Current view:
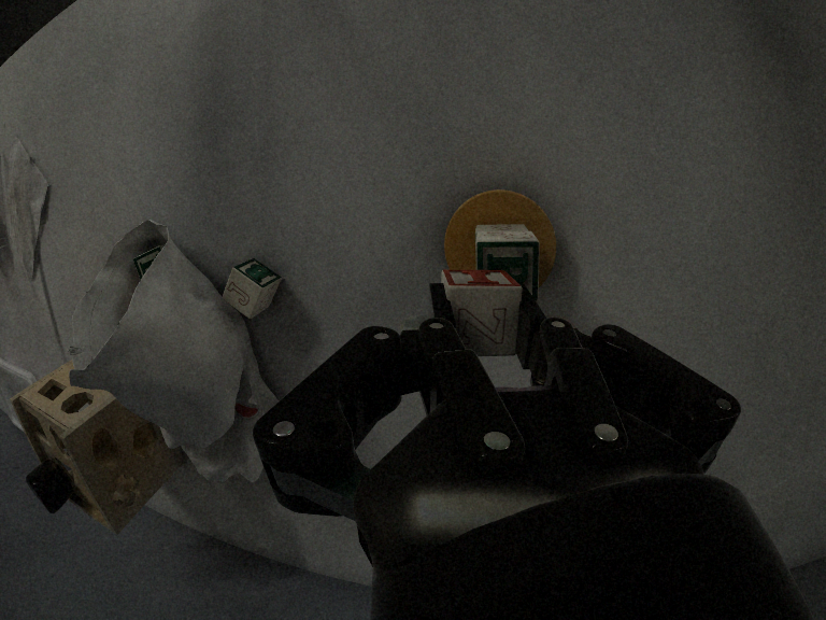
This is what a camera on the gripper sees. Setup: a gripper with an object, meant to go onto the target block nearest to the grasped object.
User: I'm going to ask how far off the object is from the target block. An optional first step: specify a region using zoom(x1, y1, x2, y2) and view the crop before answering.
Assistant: zoom(360, 170, 600, 410)
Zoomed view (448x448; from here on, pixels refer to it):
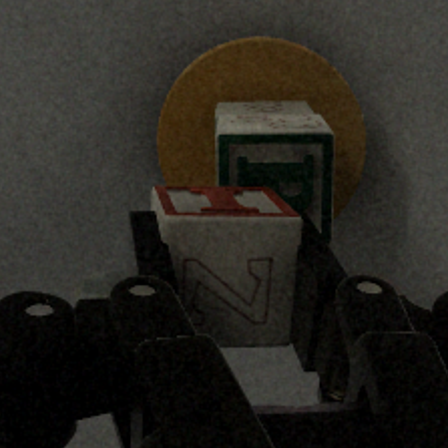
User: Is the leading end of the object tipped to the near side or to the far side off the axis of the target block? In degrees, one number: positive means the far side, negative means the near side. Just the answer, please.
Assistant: 1.2
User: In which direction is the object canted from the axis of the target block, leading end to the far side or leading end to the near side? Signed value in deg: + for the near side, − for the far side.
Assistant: -1.2
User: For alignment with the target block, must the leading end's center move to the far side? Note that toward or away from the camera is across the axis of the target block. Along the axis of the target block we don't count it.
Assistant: No
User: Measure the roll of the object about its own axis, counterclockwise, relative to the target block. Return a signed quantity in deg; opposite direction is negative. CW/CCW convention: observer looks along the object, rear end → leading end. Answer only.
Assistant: -3.9
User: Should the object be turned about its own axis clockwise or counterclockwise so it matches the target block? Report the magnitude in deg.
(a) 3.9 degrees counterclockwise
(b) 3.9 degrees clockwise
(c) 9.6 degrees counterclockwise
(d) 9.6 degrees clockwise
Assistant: a
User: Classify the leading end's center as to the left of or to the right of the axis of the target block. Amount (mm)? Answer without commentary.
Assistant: Left, 17.2 mm
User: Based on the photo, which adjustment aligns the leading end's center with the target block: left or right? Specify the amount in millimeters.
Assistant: Right, 17.2 mm
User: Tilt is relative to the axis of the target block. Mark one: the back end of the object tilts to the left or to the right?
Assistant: right
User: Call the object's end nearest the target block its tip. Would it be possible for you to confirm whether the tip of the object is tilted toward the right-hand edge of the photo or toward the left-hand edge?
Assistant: It is tilted toward the left-hand edge.
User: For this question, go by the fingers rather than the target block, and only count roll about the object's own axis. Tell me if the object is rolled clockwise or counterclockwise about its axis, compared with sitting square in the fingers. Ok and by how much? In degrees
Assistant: Clockwise, 0.1 degrees
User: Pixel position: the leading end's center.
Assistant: (209, 244)
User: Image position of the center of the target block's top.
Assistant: (275, 190)
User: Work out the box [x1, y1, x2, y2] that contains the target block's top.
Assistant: [214, 131, 335, 247]
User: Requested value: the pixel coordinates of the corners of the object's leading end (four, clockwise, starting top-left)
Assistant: (151, 184), (271, 186), (262, 299), (148, 300)
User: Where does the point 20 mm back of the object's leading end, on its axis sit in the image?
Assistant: (223, 269)
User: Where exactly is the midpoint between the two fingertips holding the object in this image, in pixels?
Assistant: (215, 251)
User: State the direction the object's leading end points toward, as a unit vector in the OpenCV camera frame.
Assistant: [-0.01, -0.31, 0.95]
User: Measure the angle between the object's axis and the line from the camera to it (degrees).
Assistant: 19.2 degrees
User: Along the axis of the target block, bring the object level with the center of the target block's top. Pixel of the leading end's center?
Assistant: (210, 237)
